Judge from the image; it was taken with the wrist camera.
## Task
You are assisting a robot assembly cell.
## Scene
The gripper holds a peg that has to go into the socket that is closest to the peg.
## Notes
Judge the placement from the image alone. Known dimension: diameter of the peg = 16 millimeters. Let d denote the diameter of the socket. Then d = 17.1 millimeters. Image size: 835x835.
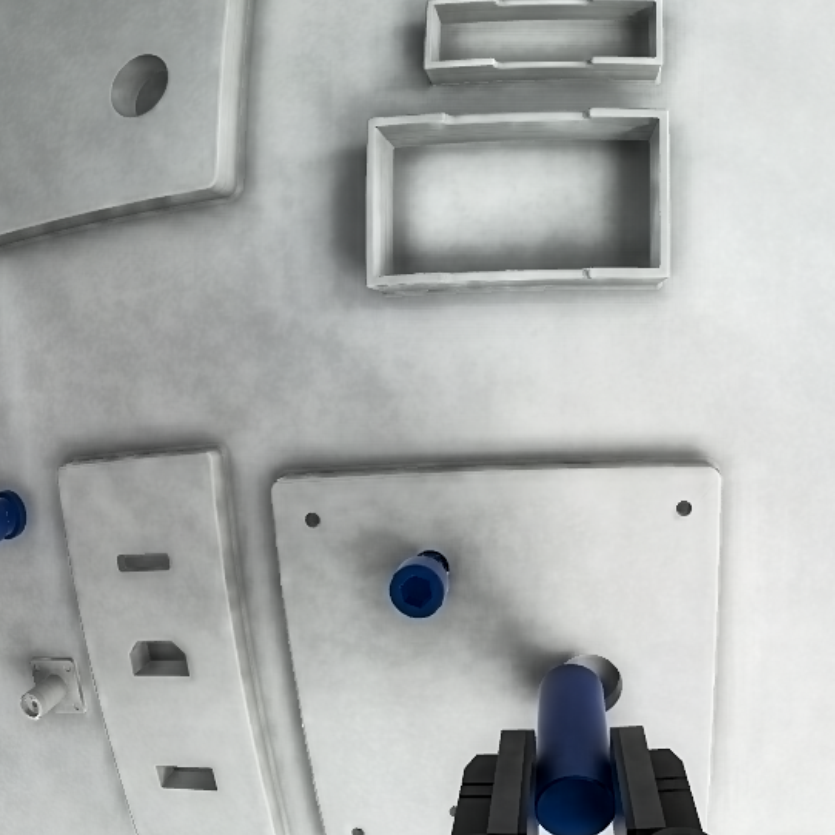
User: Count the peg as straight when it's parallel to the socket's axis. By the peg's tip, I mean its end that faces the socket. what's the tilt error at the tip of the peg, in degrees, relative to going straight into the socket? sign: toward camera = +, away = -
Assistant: +4°
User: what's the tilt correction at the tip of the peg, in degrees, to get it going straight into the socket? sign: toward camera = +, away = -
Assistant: -4°
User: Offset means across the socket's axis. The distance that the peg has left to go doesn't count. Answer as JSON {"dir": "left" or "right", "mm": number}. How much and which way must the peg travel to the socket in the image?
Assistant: {"dir": "right", "mm": 4.4}
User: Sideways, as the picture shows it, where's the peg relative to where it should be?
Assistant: Too far left
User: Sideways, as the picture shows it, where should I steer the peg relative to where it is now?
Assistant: Further right
